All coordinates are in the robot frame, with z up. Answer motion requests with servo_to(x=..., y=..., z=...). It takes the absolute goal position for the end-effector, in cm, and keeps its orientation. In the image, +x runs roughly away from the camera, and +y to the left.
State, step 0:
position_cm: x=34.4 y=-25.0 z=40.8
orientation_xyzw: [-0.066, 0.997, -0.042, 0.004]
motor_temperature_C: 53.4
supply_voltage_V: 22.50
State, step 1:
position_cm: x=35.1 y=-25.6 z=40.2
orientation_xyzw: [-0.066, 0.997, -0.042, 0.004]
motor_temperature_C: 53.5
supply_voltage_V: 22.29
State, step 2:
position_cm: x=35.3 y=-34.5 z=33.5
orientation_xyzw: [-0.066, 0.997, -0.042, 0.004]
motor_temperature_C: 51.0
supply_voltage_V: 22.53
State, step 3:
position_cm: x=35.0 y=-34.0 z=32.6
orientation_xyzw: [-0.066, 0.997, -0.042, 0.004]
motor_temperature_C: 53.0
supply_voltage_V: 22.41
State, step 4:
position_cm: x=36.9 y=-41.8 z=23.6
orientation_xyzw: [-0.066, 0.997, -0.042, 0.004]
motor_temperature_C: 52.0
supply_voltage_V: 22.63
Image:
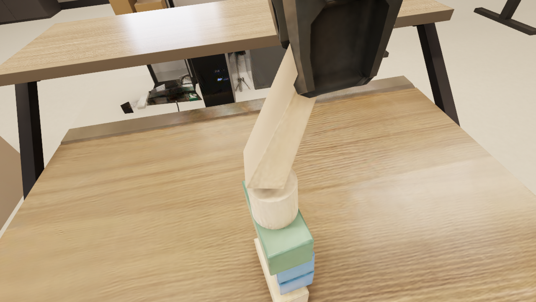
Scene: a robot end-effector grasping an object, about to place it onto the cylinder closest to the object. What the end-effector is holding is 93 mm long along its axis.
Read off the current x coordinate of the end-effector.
36.9 cm

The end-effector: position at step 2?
x=35.3 y=-34.5 z=33.5

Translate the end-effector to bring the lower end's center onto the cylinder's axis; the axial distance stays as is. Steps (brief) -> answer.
Now at x=36.9 y=-41.8 z=23.6
Move by x=-0.2 y=-0.6 z=0.0
x: 36.9 - 0.2 = 36.7
y: -41.8 - 0.6 = -42.4
z: 23.6 + 0.0 = 23.6
So: servo_to(x=36.7, y=-42.4, z=23.6)
